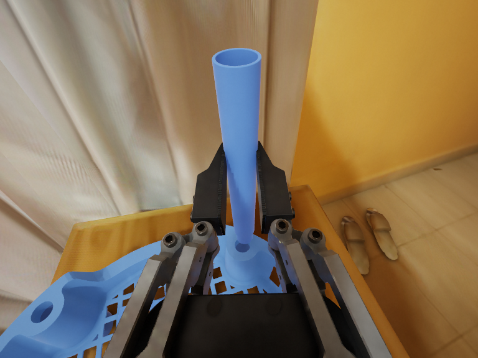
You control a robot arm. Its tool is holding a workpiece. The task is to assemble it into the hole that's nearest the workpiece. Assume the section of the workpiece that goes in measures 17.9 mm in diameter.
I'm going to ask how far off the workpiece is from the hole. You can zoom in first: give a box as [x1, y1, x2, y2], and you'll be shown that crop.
[200, 170, 300, 270]
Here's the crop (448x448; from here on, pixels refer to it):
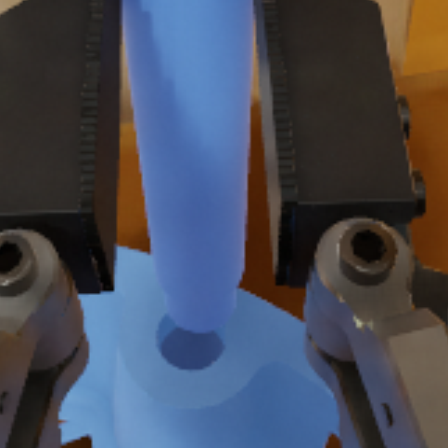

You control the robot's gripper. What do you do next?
Tilt the workpiece's top 4° away from the camera, pivoting on its lower end. Move the workpiece 3 mm left and 1 mm away from the camera. Then slide it straight in.
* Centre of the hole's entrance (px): (191,336)
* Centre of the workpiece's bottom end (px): (200,299)
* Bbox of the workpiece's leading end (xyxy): [164, 265, 236, 334]
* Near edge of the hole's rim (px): (192,370)
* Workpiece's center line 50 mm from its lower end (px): (196,198)
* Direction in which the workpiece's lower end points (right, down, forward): [0.04, 0.64, 0.77]
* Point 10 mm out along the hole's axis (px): (190,318)
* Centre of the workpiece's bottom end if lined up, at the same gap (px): (189,297)
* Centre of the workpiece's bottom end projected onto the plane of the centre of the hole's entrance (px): (201,337)
